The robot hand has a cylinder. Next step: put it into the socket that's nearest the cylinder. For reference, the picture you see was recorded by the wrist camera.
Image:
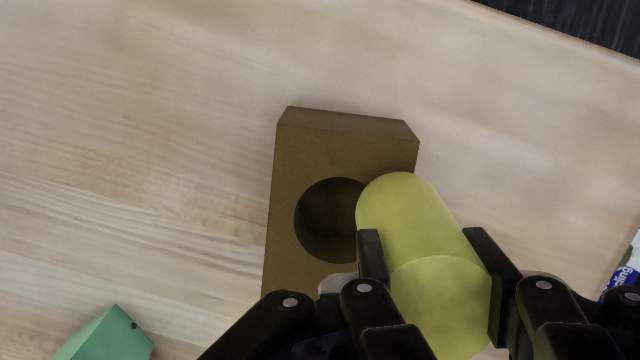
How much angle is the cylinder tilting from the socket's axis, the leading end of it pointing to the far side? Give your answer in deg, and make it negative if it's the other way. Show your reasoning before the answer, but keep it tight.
Leading end at (398, 213)
50 mm back along its center line: (418, 270)
If it were straight, that would be at (417, 267)
The difference has a component of 2.3 px to the far side
At about 2.65 px/mm, that's 2.3 / 2.65 = 0.9 mm
Its rear end leans asin(0.9 / 50) = 1° that way, so its leading end points to the near side
So: -1

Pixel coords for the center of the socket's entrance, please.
(339, 221)

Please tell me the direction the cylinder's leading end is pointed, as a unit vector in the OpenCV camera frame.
[0.02, -0.31, 0.95]

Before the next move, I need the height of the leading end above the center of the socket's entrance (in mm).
3.3 mm

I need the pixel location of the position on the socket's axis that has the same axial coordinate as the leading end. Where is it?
(339, 224)

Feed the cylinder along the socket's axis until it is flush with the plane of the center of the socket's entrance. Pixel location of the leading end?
(397, 210)
